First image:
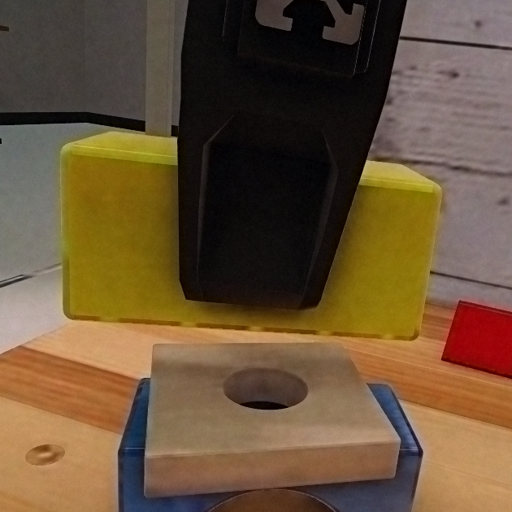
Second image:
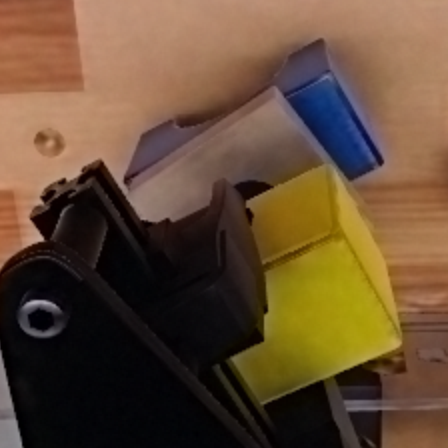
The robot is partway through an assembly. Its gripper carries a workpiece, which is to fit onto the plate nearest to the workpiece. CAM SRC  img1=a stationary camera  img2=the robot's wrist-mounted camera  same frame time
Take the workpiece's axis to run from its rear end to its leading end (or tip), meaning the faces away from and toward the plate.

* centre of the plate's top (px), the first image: [263, 386]
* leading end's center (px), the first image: [250, 306]
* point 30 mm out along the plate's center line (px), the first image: [275, 246]
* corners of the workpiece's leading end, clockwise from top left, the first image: [103, 272], [388, 294], [420, 345], [60, 322]
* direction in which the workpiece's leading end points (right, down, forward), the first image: [-0.12, 0.95, 0.30]
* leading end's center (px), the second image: [236, 267]
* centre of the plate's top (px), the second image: [251, 213]
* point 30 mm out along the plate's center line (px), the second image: [246, 287]
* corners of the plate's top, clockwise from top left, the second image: [122, 197], [274, 95], [378, 229], [229, 319]
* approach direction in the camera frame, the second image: [0.02, -0.33, 0.94]
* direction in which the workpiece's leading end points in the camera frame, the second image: [0.02, -0.30, 0.95]
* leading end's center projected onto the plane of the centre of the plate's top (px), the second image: [240, 224]
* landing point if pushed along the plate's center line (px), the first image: [244, 389]

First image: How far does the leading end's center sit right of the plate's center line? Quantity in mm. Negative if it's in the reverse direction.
-3.8

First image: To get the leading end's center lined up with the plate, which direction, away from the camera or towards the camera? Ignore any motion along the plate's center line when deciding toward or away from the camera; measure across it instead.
away

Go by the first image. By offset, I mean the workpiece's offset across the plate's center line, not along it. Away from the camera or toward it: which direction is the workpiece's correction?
Away from the camera.

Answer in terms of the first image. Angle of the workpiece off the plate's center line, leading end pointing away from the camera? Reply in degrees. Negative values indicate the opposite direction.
-1

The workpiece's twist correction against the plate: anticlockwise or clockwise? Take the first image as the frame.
The twist correction is anticlockwise.

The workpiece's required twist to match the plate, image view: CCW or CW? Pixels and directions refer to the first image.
CCW

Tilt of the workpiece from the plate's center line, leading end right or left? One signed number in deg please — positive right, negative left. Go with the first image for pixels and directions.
-1

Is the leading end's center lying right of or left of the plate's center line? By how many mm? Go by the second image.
2.4 mm left

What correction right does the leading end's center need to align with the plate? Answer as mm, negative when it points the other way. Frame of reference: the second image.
2.4
